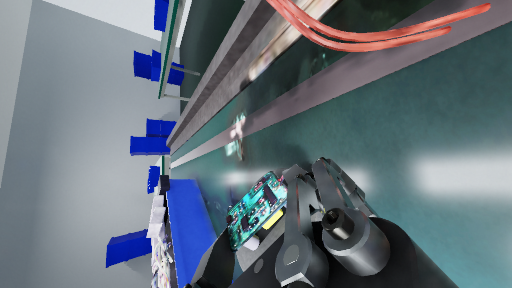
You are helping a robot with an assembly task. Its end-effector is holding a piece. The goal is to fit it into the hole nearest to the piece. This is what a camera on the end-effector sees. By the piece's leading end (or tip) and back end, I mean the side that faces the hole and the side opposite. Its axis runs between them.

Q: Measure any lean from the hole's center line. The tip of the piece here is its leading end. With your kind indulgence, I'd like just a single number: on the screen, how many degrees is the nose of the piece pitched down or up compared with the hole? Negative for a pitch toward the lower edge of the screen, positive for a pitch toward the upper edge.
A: -8°

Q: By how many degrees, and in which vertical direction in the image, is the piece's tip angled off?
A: 8° down

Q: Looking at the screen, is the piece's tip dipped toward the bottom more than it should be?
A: Yes

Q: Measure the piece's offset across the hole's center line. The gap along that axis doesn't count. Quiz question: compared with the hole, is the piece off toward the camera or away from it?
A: Toward it

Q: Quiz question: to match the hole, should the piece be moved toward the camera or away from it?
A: Away from it

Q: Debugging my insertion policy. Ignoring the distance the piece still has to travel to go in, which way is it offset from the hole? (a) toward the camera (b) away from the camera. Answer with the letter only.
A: a
